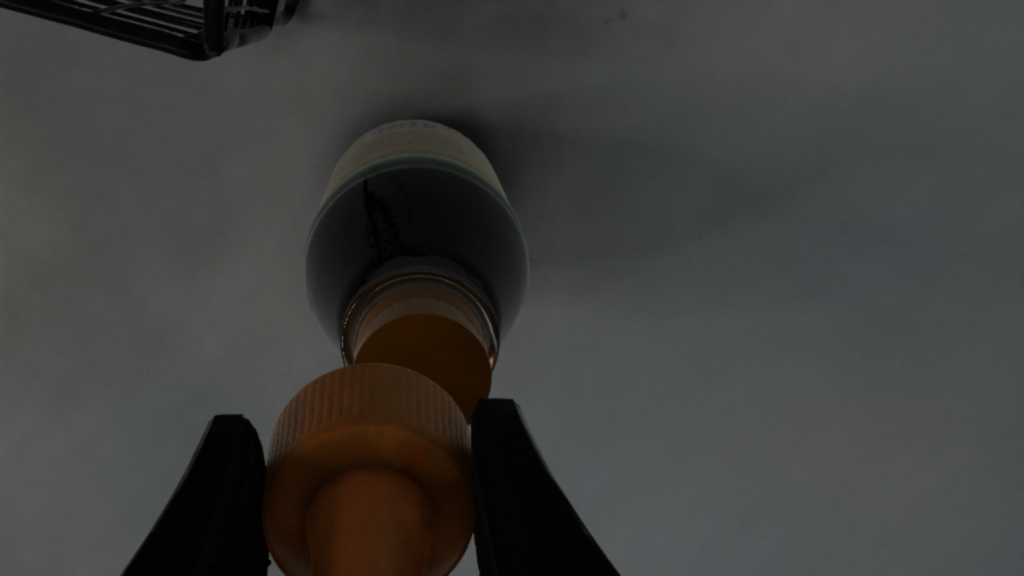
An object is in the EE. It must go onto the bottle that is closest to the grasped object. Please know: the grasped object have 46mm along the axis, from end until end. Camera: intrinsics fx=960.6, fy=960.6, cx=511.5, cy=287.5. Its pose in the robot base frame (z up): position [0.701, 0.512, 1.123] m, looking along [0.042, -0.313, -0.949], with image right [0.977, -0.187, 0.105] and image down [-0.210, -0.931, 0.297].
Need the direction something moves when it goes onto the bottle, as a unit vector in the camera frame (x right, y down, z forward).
[-0.11, -0.30, 0.95]

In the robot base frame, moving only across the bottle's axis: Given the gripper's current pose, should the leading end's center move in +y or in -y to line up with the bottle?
+y

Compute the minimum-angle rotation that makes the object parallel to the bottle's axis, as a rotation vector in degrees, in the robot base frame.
[-1, -1, 0]

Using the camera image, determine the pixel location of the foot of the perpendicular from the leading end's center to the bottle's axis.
[424, 437]

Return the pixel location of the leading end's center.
[372, 454]

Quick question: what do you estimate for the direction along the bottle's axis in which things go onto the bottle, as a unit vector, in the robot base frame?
[0.00, 0.00, -1.00]

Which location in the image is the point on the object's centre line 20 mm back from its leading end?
[370, 521]

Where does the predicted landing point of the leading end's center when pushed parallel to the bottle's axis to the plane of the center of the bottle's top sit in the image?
[376, 393]

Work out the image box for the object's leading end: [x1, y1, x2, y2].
[269, 361, 471, 541]

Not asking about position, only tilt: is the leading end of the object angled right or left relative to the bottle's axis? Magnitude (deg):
left, 1 degree

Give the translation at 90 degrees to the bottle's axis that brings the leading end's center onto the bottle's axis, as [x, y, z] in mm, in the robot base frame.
[8.6, 0.8, 0.0]

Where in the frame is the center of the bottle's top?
[422, 379]

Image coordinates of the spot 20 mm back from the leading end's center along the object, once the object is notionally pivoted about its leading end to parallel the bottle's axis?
[367, 521]

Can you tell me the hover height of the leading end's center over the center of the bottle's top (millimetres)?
23.6 mm
